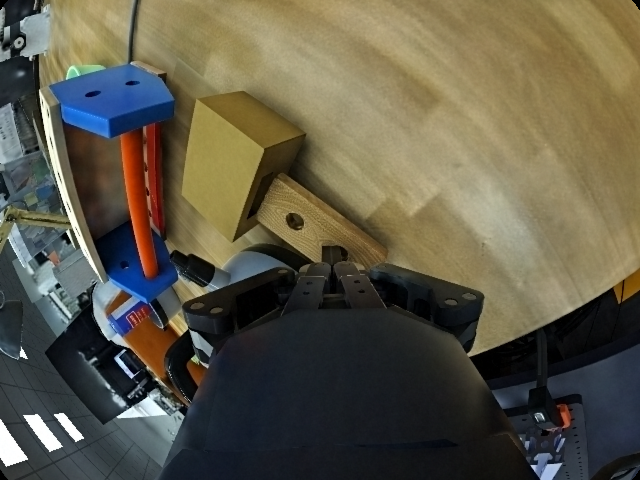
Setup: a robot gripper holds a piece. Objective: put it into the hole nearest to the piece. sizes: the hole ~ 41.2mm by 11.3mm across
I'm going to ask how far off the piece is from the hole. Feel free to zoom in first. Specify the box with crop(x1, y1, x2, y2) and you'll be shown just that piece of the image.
crop(220, 130, 420, 330)
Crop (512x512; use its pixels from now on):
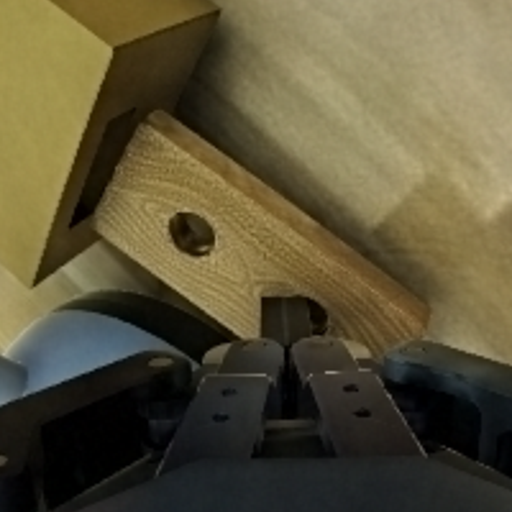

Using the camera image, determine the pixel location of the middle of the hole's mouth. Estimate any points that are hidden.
(99, 171)

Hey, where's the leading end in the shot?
(120, 168)

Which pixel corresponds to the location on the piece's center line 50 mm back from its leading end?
(270, 277)

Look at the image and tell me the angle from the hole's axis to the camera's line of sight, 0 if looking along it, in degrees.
69.7 deg

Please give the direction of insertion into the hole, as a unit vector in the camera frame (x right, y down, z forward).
[-0.76, -0.64, 0.08]

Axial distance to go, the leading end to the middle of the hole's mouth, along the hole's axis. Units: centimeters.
0.28 cm

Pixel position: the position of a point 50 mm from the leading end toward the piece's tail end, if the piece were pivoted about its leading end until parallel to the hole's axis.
(262, 287)

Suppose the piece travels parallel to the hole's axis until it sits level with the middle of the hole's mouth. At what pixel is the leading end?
(112, 161)

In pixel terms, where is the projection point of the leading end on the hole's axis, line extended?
(107, 177)

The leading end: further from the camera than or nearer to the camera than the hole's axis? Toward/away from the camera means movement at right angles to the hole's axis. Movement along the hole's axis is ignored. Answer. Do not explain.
further

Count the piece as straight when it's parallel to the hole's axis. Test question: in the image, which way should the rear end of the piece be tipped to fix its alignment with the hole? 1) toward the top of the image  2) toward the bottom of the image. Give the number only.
2

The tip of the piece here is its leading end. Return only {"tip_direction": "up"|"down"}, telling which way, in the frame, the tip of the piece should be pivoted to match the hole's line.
{"tip_direction": "up"}

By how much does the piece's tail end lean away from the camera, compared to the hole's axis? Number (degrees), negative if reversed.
7.3

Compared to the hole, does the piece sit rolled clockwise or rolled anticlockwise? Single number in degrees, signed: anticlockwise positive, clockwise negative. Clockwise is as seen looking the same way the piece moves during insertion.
-3.3

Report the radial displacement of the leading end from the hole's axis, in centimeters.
0.52 cm
